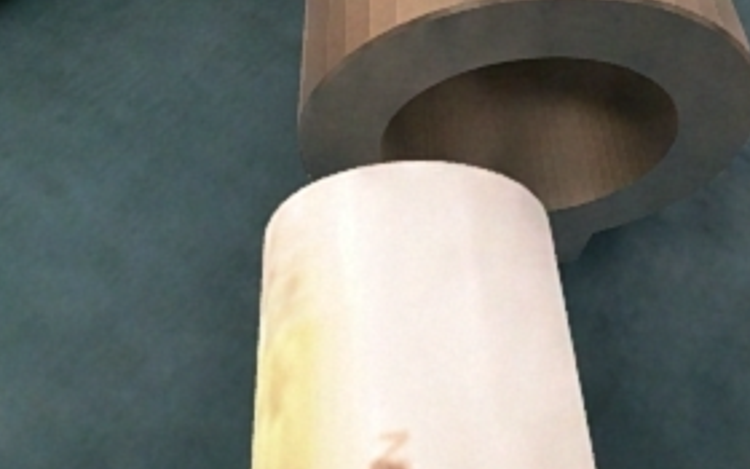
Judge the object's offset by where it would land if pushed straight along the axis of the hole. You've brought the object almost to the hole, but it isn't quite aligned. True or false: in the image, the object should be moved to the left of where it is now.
False

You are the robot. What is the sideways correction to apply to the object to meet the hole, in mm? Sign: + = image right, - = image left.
+18 mm
